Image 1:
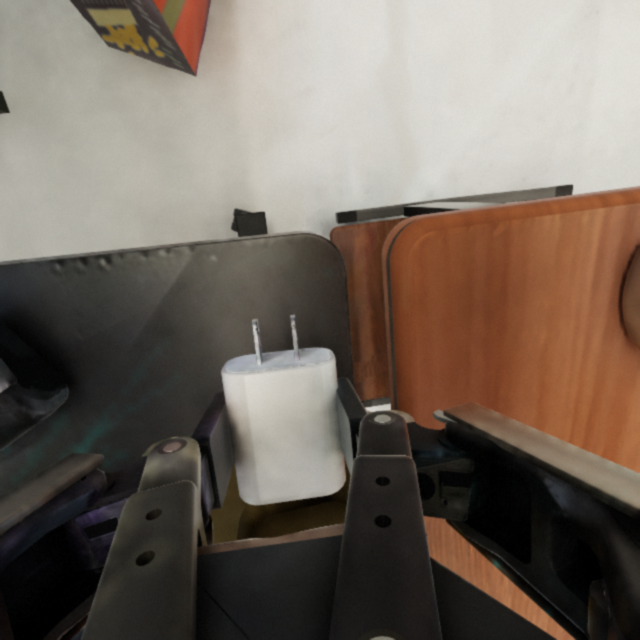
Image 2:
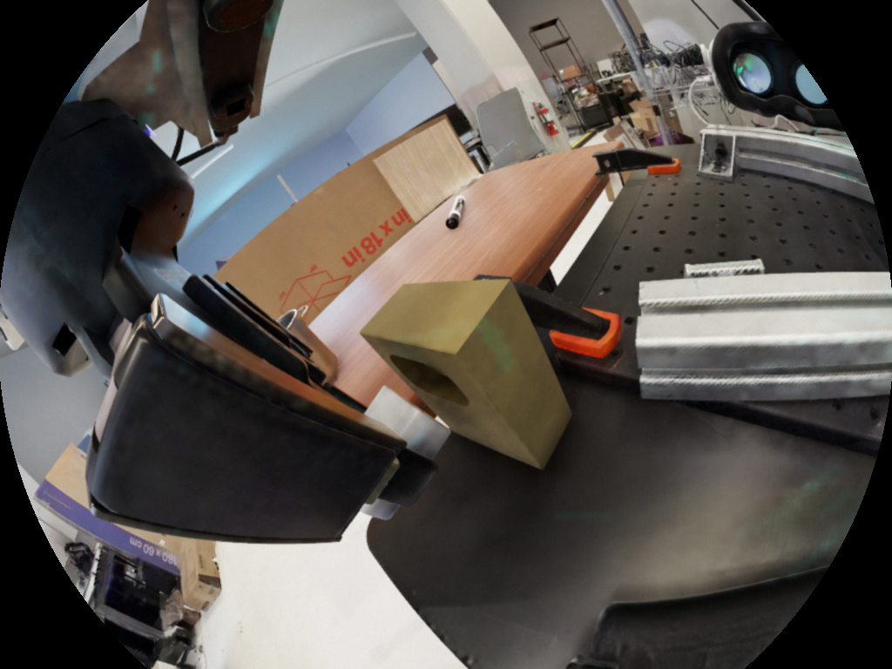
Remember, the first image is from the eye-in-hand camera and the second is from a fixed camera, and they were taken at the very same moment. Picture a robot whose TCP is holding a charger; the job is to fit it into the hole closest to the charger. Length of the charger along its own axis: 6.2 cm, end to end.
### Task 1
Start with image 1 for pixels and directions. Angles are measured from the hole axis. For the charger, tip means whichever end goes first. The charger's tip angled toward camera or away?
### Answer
toward
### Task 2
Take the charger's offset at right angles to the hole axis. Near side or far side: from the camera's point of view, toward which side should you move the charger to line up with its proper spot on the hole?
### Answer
Near side
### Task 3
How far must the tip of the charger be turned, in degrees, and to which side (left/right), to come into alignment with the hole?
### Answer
8 degrees, right
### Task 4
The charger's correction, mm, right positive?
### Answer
-2.9 mm
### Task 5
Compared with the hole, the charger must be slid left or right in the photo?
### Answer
Left
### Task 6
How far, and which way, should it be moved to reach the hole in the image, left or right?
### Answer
2.9 mm left
